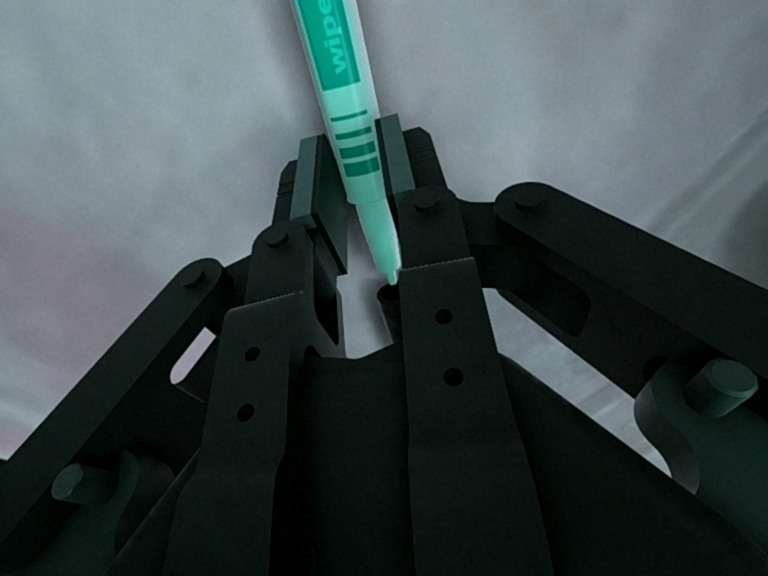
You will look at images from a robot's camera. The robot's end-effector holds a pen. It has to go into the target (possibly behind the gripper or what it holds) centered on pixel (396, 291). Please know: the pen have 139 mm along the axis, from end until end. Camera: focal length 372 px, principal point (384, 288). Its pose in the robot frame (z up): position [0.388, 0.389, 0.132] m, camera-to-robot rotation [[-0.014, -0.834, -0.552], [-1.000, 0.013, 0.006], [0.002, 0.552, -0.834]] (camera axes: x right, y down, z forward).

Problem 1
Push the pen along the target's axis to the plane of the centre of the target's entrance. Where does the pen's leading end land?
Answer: (395, 294)

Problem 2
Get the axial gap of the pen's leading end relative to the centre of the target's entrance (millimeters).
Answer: 5.1

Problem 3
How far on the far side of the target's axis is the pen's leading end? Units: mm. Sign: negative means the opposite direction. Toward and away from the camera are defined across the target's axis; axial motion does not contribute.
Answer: -2.1

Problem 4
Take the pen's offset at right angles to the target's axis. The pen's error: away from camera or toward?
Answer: Toward the camera.

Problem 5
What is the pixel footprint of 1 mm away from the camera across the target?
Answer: 1.4

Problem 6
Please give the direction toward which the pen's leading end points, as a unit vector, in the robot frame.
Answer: [-0.98, -0.20, -0.02]

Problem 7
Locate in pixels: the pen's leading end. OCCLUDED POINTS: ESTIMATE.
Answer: (393, 283)

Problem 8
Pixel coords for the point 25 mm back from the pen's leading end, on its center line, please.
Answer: (379, 225)

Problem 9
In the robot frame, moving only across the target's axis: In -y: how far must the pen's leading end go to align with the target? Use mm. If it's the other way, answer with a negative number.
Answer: 0.1

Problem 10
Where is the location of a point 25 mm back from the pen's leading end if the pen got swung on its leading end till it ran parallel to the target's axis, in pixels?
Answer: (378, 225)

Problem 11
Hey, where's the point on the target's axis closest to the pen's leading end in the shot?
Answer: (393, 280)

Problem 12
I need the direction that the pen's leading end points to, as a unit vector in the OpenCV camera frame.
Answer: [0.21, 0.81, 0.55]

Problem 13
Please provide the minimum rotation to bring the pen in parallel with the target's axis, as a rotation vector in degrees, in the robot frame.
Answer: [0, 1, 0]

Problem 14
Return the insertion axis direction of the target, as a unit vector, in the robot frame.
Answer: [-0.98, -0.21, 0.00]

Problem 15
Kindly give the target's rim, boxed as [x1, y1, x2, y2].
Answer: [381, 282, 410, 300]

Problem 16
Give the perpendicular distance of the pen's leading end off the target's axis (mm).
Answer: 2.1
